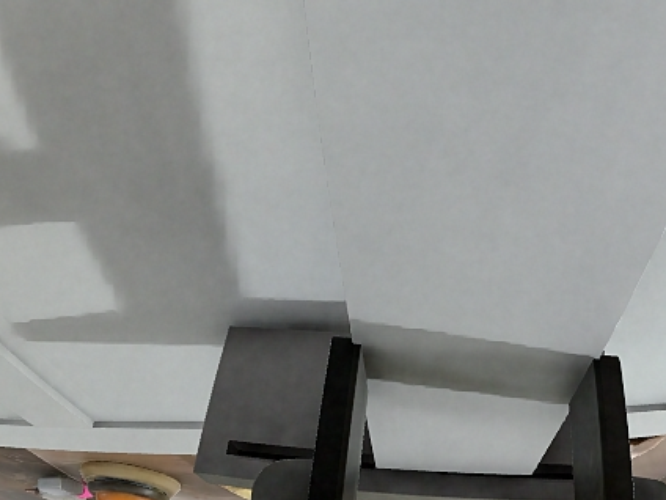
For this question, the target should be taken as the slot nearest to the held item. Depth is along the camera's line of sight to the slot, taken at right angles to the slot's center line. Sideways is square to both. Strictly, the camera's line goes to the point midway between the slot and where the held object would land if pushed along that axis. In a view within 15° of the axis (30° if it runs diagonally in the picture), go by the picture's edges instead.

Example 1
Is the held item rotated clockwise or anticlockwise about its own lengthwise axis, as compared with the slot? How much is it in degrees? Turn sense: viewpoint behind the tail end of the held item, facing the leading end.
0 degrees
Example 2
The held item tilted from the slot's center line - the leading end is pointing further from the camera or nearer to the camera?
nearer
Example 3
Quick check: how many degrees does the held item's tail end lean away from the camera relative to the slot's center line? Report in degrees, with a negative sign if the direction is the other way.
3
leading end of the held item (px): (454, 465)
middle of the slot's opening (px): (515, 470)
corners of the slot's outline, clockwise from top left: (437, 458), (588, 465), (589, 479), (436, 473)
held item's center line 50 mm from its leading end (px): (468, 397)
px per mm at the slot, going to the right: 2.8
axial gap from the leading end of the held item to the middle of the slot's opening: 1 mm
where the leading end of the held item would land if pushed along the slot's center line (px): (454, 466)
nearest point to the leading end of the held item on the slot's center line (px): (515, 469)
